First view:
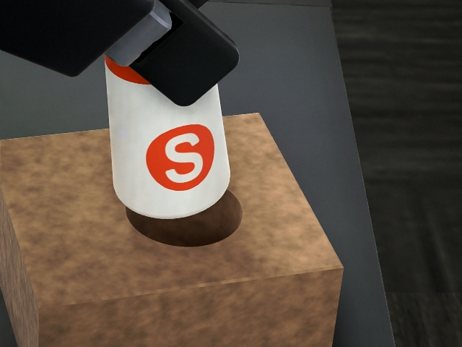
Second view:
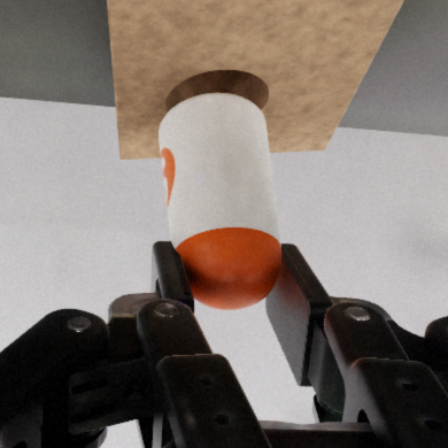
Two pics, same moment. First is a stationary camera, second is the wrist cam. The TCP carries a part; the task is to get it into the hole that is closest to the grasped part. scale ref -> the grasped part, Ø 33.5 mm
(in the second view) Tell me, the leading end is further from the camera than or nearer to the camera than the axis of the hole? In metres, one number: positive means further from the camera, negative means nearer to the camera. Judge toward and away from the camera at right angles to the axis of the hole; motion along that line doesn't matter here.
-0.006
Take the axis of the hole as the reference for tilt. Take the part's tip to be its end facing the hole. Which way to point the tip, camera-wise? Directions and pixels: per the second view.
Toward the camera.
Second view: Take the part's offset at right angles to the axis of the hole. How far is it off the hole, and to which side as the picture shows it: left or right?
3 mm to the left
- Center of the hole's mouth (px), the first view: [184, 210]
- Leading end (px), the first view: [172, 184]
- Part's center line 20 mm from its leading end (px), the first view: [166, 130]
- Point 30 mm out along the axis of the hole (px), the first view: [190, 125]
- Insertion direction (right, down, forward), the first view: [-0.08, 0.81, 0.58]
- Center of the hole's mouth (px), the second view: [216, 101]
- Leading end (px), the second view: [210, 125]
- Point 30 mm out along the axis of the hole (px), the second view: [226, 181]
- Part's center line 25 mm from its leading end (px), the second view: [218, 190]
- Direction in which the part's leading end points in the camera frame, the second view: [0.01, -0.81, 0.59]
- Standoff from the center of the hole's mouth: 0.013 m
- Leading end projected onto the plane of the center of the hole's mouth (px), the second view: [206, 92]
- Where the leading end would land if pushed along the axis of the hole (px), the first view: [170, 220]
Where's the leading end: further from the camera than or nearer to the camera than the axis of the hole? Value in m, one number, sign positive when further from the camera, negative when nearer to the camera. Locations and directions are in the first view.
-0.005
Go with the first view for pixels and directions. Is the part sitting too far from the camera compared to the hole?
No
